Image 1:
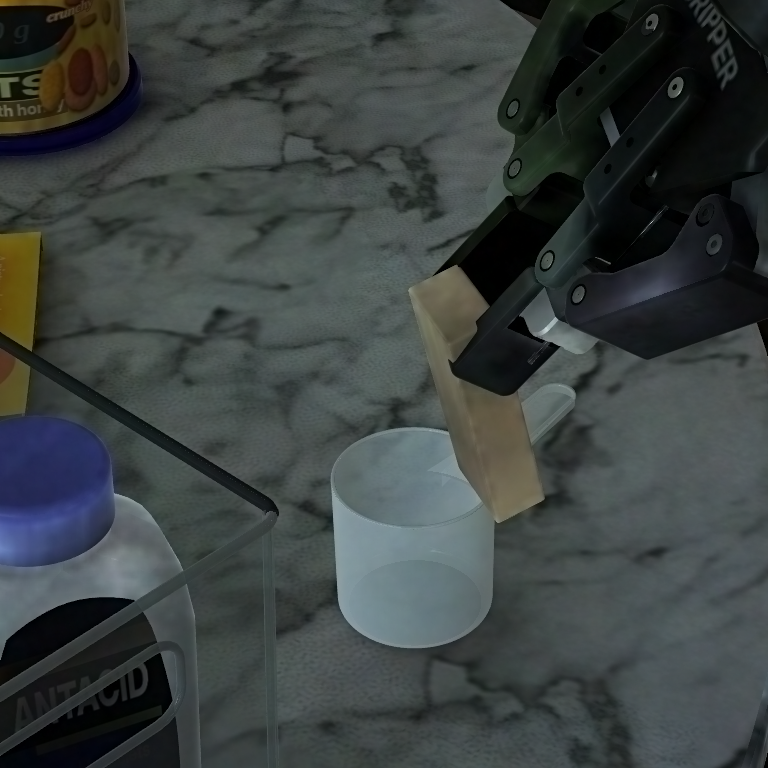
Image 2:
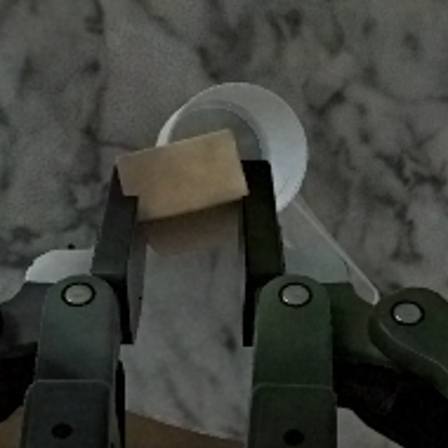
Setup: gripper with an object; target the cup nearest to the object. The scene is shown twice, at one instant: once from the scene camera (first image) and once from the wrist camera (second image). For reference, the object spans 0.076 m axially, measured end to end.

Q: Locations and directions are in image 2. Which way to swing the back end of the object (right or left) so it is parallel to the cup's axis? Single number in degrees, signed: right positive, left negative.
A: +10
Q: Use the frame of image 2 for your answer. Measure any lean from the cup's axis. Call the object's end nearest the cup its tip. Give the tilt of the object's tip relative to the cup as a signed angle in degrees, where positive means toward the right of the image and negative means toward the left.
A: +10°
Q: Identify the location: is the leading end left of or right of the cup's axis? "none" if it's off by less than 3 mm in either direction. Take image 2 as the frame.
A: Left
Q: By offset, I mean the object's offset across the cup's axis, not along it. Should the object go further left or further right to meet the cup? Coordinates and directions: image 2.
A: right
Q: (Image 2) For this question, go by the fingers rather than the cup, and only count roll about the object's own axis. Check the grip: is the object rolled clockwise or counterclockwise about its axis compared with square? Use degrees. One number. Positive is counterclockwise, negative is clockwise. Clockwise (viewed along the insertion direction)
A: +14
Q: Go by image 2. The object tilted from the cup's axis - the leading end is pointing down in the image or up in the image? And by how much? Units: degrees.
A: Down, 13°
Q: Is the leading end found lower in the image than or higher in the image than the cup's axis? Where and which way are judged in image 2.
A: Lower
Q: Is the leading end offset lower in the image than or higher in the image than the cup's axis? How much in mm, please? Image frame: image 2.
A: Lower, 22 mm
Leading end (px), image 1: (501, 484)
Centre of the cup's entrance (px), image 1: (413, 476)
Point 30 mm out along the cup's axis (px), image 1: (411, 390)
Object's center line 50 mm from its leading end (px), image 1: (470, 367)
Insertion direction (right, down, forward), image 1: [0.02, 0.81, 0.59]
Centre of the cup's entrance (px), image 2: (238, 154)
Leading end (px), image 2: (193, 225)
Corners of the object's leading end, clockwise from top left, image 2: (148, 211), (226, 192), (239, 239), (159, 258)
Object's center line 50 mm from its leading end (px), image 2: (186, 198)
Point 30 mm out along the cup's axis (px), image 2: (261, 152)
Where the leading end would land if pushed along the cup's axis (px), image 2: (191, 224)
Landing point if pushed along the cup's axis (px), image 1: (501, 497)
